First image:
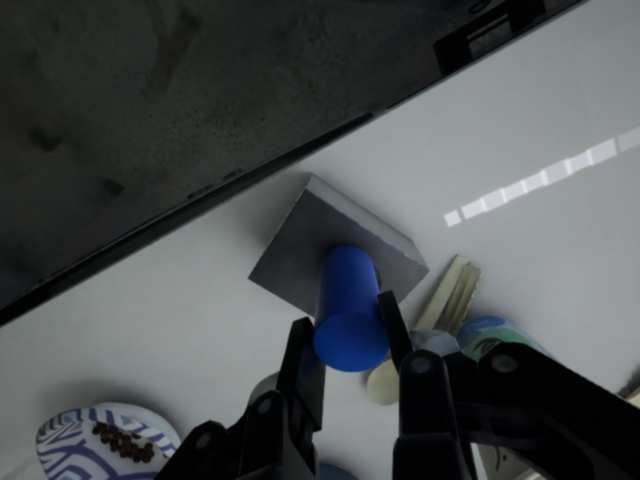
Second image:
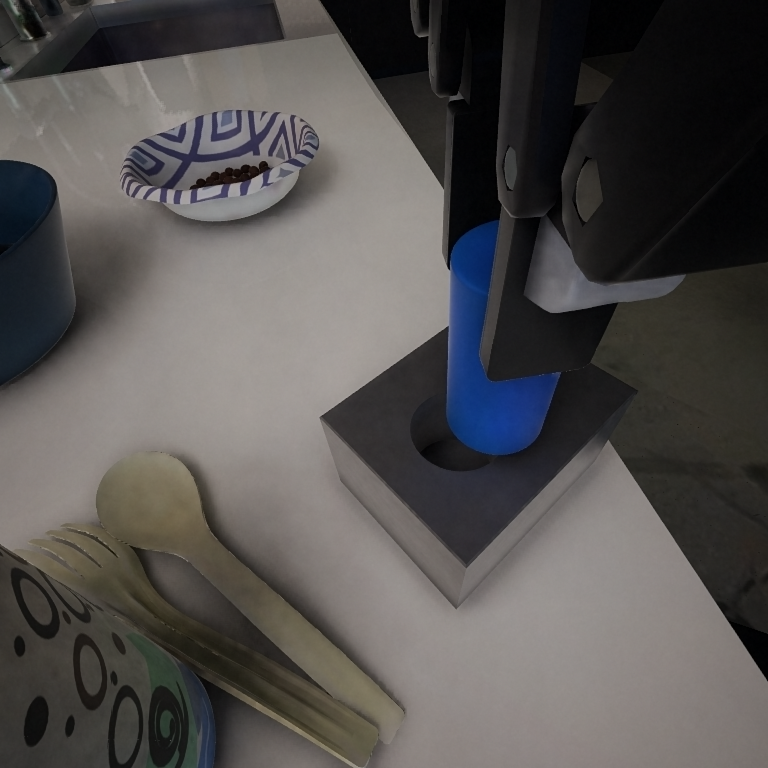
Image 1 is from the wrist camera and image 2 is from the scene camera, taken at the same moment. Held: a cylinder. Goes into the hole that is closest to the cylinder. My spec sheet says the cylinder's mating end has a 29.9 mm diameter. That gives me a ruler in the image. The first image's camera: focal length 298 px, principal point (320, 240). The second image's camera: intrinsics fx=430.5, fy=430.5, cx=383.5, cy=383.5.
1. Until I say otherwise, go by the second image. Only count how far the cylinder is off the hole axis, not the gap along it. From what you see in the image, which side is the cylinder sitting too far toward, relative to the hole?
The right
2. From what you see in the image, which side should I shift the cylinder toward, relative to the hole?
The left
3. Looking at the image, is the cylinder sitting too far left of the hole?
No
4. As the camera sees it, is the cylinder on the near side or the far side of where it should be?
the far side
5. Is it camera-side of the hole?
No.
